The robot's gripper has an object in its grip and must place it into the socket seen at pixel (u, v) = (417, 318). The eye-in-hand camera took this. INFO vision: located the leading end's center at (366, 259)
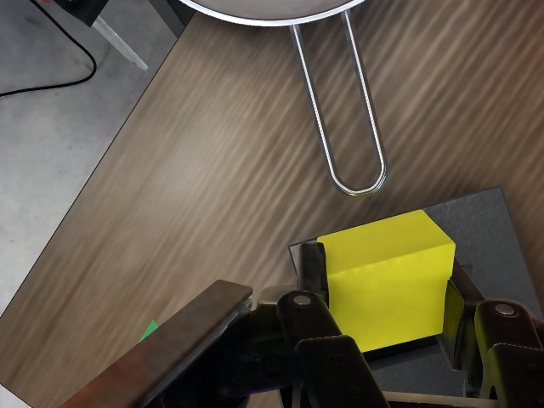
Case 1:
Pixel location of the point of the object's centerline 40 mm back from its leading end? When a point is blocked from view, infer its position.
(383, 305)
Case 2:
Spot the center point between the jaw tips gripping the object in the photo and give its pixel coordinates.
(371, 271)
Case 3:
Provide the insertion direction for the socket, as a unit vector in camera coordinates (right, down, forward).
[0.10, 0.06, 0.99]
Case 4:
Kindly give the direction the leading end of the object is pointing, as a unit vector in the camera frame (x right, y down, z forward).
[0.05, -0.23, 0.97]
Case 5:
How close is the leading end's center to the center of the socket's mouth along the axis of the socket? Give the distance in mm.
Can't tell exactly when looking along the axis: about 0 to 20 mm. A look from the side would settle it.
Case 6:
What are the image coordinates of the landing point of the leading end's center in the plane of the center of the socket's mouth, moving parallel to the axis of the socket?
(364, 258)
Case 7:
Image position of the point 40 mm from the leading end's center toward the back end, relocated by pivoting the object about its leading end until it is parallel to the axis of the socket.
(377, 265)
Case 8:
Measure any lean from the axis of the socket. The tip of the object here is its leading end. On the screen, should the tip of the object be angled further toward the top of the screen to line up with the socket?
No
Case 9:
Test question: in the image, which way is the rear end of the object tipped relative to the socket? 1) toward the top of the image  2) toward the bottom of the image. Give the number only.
2
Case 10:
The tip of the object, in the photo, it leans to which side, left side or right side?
left
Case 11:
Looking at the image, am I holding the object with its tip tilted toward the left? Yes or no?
Yes
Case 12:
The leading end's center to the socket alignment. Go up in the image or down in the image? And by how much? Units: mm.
down, 21.9 mm
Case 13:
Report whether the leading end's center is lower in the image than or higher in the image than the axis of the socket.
higher
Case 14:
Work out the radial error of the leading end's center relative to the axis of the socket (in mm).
29.1 mm
